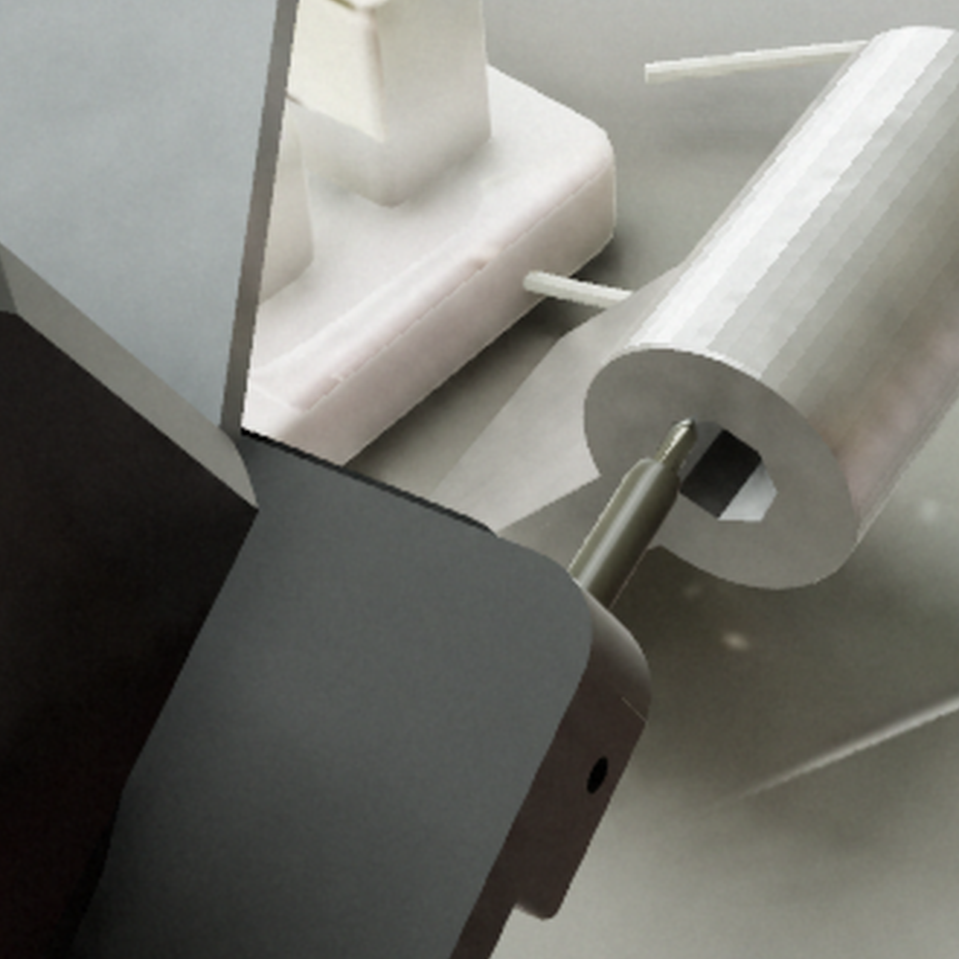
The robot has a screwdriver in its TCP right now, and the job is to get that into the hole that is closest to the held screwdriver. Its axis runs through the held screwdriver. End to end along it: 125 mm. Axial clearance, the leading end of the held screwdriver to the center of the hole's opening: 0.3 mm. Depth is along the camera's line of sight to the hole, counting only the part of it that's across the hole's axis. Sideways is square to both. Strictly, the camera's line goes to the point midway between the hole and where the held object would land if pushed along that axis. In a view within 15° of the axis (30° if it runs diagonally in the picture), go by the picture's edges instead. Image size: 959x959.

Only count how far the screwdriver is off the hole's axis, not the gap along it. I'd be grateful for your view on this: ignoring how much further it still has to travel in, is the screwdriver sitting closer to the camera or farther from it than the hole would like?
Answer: closer
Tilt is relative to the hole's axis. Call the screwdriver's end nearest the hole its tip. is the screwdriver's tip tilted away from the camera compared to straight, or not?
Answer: no
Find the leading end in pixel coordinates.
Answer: (698, 412)
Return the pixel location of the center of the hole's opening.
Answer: (716, 471)
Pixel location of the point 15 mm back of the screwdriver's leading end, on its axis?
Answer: (626, 528)
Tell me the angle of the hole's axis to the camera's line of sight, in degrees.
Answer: 52 deg
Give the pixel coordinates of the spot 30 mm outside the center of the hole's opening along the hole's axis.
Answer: (568, 667)
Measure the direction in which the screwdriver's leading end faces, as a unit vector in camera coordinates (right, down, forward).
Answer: [0.48, -0.80, 0.37]
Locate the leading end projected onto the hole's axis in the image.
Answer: (715, 473)
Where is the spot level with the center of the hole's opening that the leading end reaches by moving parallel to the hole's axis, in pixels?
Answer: (699, 409)
